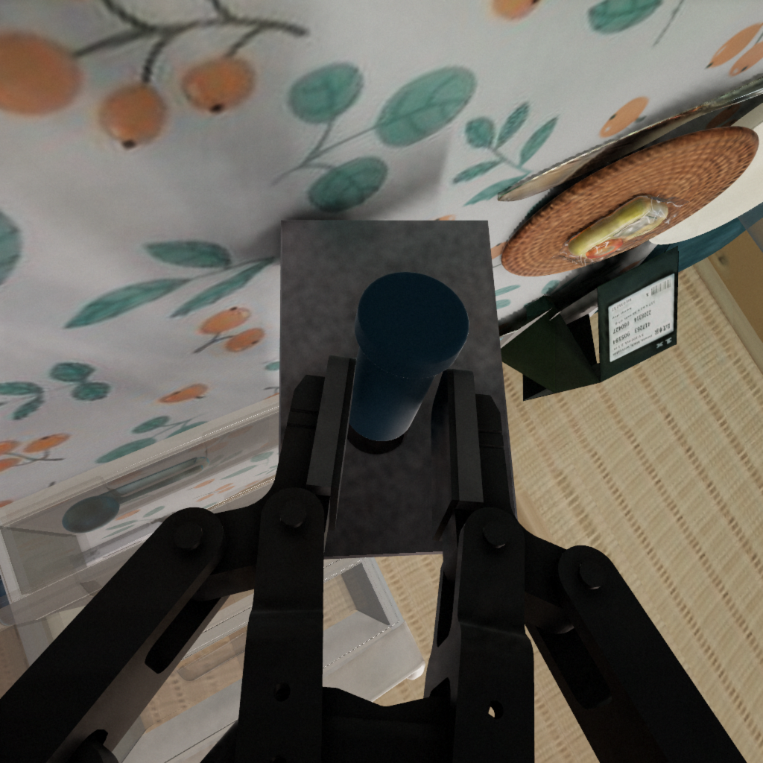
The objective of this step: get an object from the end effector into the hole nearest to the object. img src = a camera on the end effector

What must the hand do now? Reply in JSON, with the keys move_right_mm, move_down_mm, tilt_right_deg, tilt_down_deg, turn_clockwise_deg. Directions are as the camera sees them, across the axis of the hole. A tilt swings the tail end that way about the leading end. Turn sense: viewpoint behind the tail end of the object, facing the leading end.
{"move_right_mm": -0.1, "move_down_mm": 0.3, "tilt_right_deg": -7, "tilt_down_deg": 16, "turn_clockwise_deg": 0}
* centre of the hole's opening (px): x=376, y=419
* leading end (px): x=378, y=409
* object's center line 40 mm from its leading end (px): x=407, y=333
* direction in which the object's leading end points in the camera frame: [-0.18, 0.51, 0.84]
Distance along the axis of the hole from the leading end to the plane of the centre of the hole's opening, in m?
Unclear from nearly end-on: probably 0.0030 to 0.0220 m. A side view would help.
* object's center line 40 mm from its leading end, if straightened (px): x=389, y=375
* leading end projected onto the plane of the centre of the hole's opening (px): x=376, y=418
